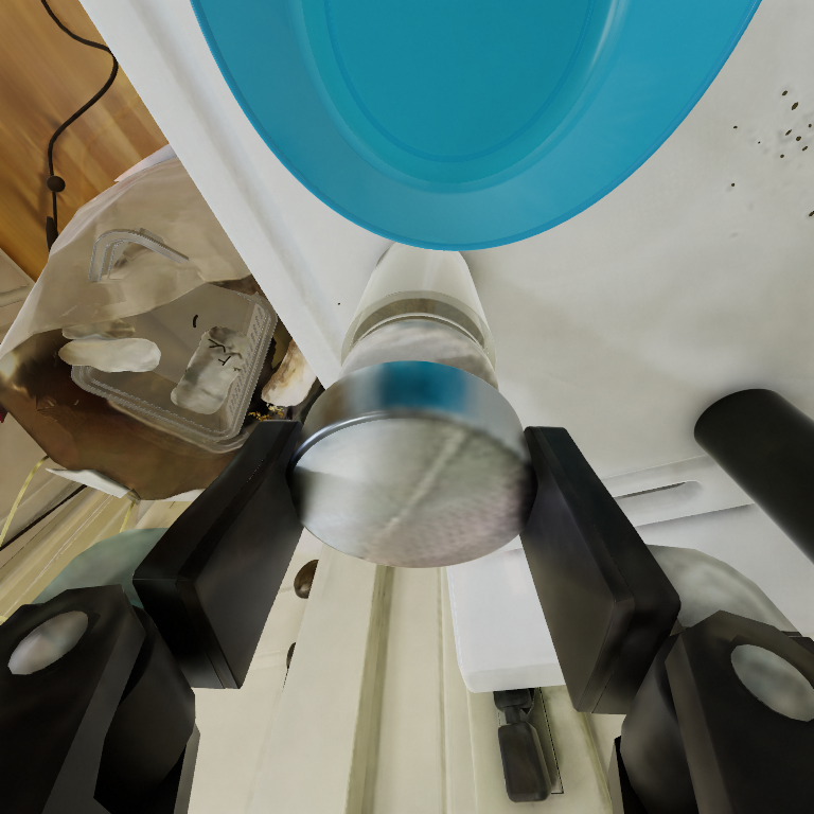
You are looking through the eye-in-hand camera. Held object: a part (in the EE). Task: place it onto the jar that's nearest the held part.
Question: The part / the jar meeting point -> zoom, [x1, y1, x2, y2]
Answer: [250, 220, 580, 550]
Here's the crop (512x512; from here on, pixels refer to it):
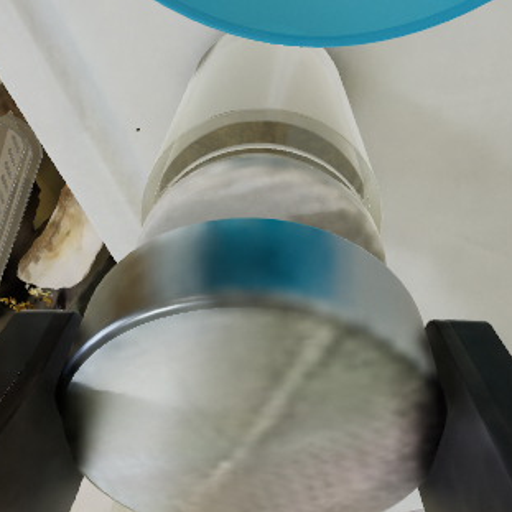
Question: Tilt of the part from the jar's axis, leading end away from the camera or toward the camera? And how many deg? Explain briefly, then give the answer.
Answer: Leading end at [252, 357]
10 mm back along its center line: [249, 418]
If it were straight, that would be at [249, 414]
The difference has a component of 3.8 px away from the camera
At about 5.74 px/mm, that's 3.8 / 5.74 = 0.7 mm
Its tail end leans asin(0.7 / 10) = 4° that way, so its leading end points toward the camera
Answer: toward, 4 degrees
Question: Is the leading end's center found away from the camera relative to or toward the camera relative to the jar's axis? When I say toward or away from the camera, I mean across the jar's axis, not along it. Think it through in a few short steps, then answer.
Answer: Leading end at [252, 357], jar at [257, 292]
Gap along the axis ≈ 12.7 mm
Pushed straight on, it lands at [254, 301]
Its miss has a component of 9.4 px away from the camera
Scale that way ≈ 5.36 px/mm
Offset = 9.4 / 5.36 = 1.8 mm
Answer: away
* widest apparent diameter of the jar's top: 259 px
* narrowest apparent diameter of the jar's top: 211 px
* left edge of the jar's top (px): [129, 286]
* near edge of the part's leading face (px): [258, 214]
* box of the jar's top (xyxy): [130, 172, 388, 383]
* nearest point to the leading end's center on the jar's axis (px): [255, 348]
